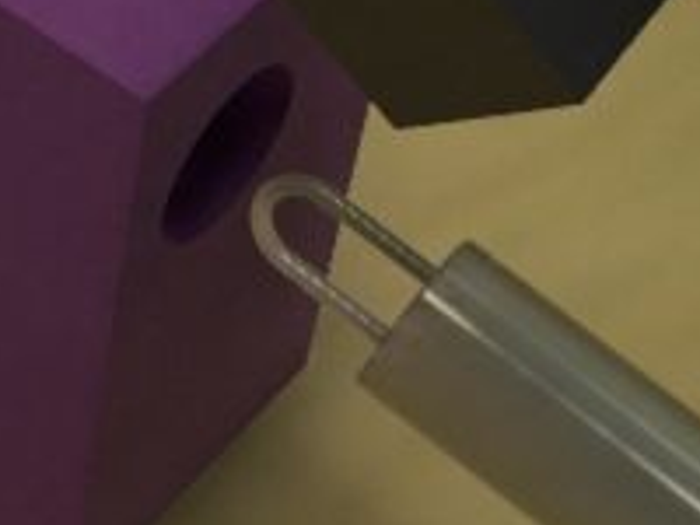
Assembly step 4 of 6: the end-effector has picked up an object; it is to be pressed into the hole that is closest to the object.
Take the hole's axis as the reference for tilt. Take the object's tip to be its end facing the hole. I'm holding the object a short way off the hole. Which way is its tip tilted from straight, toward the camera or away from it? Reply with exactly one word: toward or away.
toward
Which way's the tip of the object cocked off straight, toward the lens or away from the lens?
Toward
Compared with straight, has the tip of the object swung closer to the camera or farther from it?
closer
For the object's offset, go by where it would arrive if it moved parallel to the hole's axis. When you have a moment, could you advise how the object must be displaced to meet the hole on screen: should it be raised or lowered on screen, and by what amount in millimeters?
Raised, 1.4 mm
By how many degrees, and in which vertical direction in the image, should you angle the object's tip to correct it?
4° down
